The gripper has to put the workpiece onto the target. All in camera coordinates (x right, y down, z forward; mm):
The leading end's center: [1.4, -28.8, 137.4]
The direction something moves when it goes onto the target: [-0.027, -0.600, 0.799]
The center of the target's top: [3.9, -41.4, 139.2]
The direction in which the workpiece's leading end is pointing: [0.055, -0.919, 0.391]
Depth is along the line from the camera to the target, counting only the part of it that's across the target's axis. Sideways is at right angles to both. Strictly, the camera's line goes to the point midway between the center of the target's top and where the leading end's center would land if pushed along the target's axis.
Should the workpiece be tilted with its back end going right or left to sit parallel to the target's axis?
right

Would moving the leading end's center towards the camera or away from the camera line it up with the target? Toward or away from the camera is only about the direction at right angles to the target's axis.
towards

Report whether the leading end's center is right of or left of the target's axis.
left

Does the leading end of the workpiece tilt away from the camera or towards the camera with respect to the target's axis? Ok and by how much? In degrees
towards, 30°
